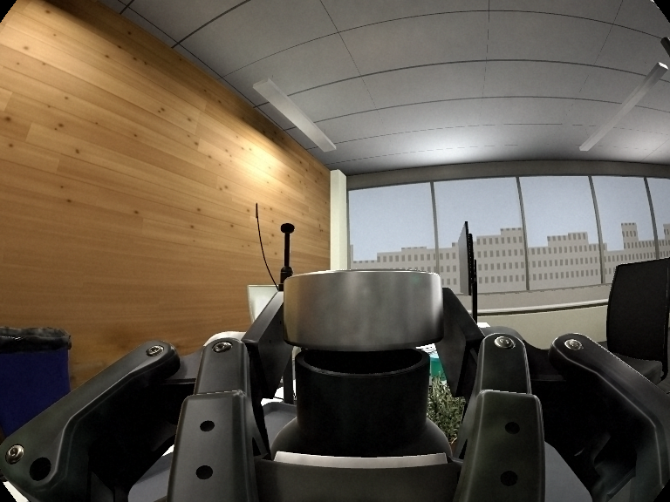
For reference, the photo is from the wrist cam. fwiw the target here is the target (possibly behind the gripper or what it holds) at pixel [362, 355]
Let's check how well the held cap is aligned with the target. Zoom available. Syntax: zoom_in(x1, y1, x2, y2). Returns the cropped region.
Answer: zoom_in(230, 150, 500, 420)
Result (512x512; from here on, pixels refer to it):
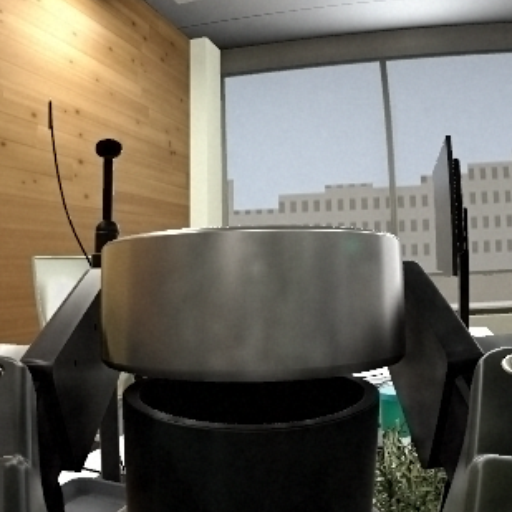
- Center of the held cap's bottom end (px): (253, 364)
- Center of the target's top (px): (251, 389)
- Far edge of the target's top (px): (251, 364)
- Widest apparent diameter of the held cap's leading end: 304 px
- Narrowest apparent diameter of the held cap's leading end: 30 px
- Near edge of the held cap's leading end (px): (253, 383)
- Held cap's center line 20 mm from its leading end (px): (252, 259)
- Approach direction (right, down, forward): [0.00, 0.99, -0.12]
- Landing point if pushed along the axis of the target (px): (253, 390)
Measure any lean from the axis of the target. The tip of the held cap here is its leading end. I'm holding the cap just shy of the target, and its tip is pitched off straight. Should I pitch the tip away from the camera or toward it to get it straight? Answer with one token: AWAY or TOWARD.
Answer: AWAY
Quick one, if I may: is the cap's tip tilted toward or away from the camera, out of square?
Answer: Toward
